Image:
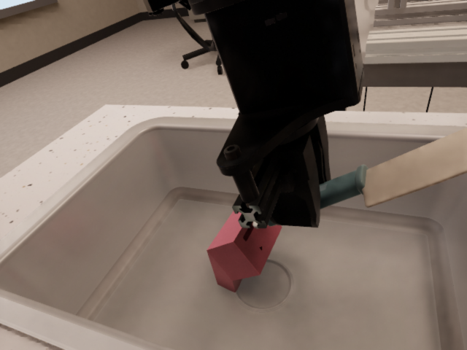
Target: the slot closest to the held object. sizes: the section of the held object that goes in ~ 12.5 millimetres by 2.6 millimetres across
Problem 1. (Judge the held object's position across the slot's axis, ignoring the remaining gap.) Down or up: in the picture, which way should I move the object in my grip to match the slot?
down
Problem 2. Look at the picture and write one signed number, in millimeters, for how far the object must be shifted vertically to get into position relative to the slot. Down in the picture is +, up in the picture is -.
+4 mm
